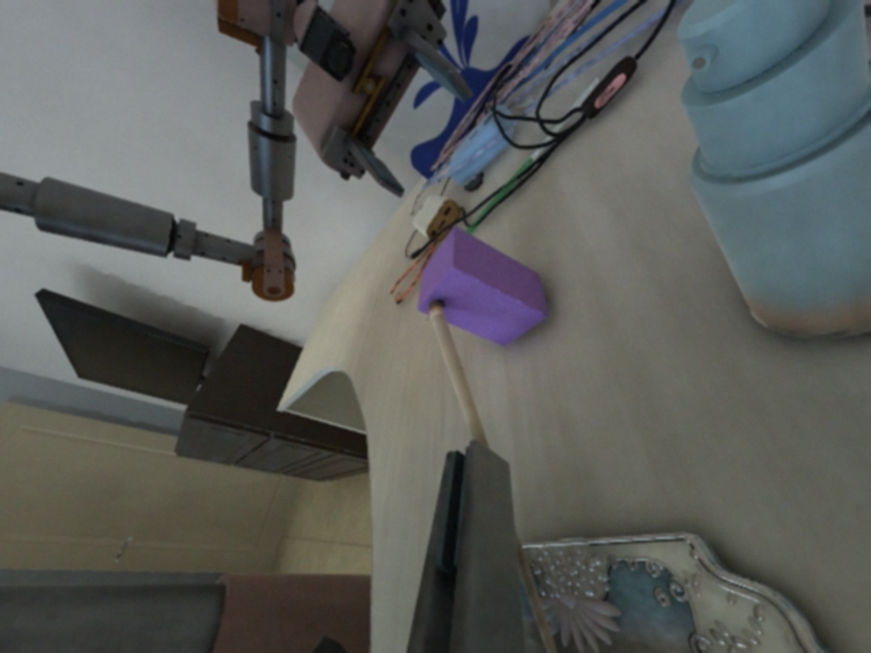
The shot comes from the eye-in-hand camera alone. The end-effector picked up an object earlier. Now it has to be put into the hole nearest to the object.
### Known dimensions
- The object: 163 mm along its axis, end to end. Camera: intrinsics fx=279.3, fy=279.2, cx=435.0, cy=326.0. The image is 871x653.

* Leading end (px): (433, 302)
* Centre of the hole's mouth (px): (438, 304)
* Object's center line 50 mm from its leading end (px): (455, 369)
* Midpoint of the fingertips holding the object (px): (477, 459)
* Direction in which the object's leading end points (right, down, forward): [-0.26, -0.81, 0.53]
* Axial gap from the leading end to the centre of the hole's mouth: 1.0 mm
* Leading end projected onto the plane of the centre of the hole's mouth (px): (433, 301)
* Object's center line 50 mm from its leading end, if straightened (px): (426, 368)

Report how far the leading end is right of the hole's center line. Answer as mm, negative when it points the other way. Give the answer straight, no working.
-3.5

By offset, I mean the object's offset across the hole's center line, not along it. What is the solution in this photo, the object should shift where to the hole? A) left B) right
B

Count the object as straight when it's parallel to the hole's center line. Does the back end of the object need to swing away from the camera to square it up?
No

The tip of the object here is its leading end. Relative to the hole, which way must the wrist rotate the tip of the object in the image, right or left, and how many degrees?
Right, 19 degrees

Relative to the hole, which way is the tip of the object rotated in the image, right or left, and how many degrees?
Left, 19 degrees

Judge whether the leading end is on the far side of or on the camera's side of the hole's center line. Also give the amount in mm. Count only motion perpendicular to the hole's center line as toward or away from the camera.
Camera's side, 3.0 mm

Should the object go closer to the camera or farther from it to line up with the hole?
Farther
